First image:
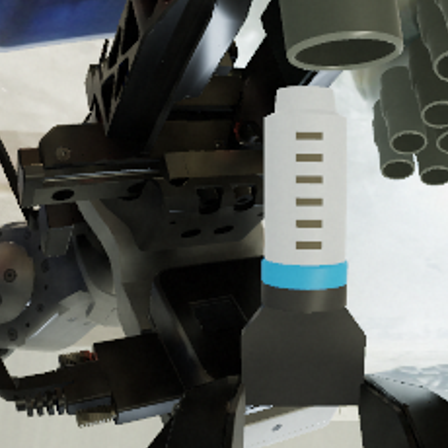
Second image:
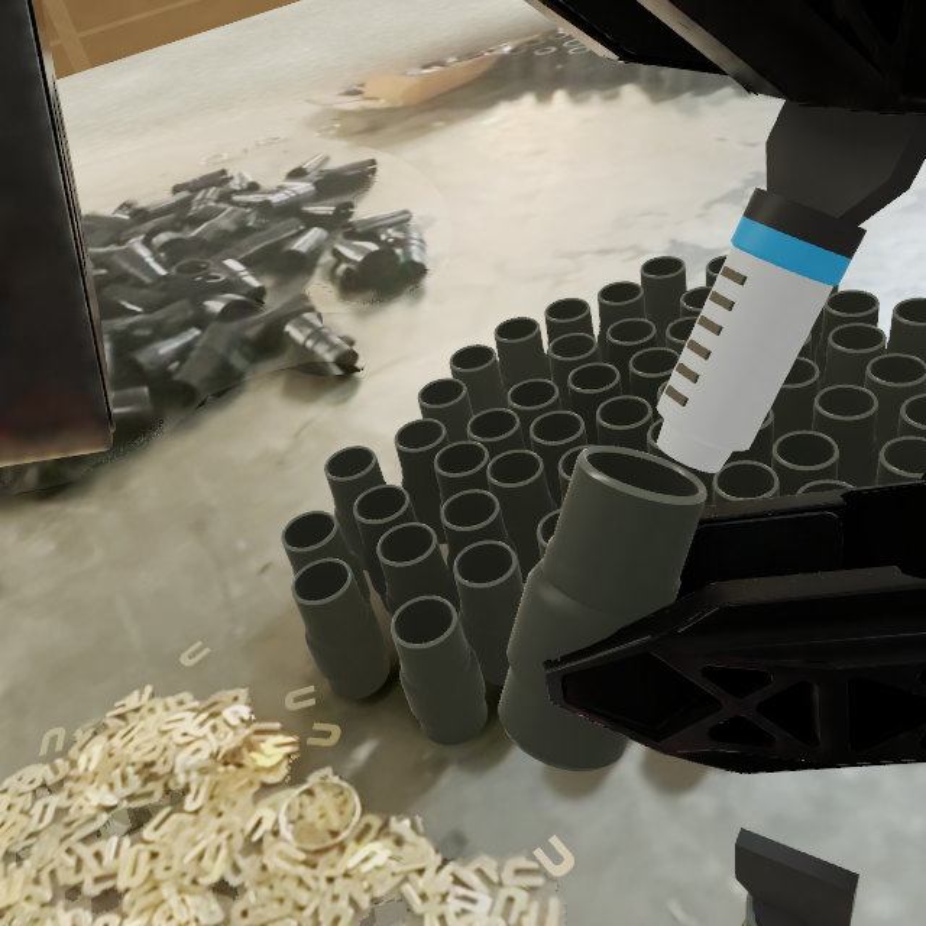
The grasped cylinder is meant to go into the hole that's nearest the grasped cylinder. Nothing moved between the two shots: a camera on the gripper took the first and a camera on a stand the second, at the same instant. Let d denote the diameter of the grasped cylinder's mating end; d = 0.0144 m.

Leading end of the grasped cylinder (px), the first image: (305, 90)
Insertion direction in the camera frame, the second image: [-0.22, 0.92, 0.33]
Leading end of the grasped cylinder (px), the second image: (688, 456)
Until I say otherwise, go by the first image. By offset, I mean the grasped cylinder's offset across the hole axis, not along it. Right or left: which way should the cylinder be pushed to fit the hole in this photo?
It should be pushed to the right.
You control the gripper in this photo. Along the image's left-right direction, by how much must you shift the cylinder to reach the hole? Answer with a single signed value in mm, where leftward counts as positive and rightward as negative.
-8 mm
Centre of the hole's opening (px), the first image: (345, 55)
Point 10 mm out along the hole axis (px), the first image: (352, 109)
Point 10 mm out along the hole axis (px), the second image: (662, 411)
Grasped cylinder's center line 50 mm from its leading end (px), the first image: (302, 363)
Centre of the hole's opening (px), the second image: (643, 470)
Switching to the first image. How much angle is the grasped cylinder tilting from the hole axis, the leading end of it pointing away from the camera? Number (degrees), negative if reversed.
-4
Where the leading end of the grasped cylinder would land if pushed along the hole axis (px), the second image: (676, 491)
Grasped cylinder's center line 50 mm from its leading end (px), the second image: (855, 117)
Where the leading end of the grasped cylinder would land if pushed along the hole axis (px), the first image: (301, 59)
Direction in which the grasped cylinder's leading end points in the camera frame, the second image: [-0.34, 0.87, 0.36]
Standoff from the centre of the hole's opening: 6 mm
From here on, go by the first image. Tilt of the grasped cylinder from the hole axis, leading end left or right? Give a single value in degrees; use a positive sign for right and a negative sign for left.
6
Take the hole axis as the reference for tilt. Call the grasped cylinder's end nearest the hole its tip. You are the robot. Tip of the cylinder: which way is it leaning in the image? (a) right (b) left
a
